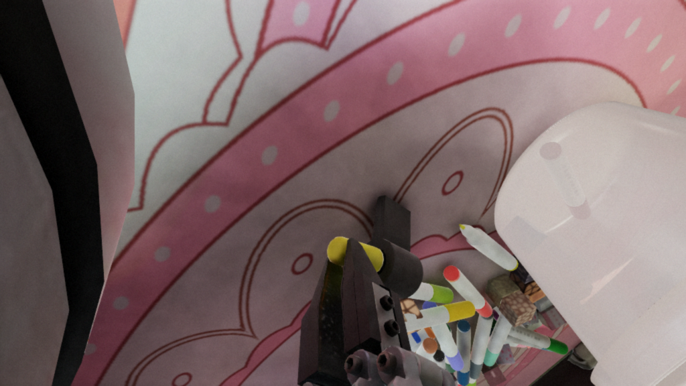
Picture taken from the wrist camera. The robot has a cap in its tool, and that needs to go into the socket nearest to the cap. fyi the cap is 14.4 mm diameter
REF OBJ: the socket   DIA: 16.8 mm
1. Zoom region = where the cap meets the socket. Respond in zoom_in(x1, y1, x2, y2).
zoom_in(300, 190, 420, 310)
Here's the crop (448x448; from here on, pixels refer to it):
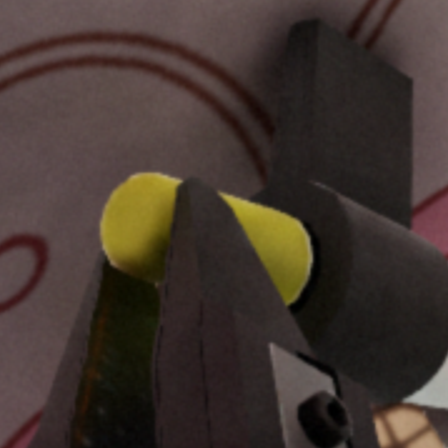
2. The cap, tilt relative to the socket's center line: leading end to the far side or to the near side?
Far side
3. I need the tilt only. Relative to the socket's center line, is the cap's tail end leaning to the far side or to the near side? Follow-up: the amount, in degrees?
Near side, 2°
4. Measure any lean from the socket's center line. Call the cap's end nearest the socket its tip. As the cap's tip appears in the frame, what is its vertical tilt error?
Tip tilted up
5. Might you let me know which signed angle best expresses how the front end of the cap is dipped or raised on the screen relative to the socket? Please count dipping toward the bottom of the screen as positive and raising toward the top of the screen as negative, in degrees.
-5°
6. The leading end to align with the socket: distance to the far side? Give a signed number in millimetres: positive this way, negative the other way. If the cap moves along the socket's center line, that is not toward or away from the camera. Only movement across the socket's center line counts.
4.4
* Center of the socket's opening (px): (277, 268)
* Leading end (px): (273, 262)
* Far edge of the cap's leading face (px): (239, 247)
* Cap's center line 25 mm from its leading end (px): (150, 226)
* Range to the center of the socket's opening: 18.4 cm
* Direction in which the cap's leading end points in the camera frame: [0.71, 0.32, 0.63]
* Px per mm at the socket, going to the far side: 4.9
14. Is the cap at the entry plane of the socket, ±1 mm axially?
No
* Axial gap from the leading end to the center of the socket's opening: 5.9 mm
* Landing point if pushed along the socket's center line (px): (299, 273)
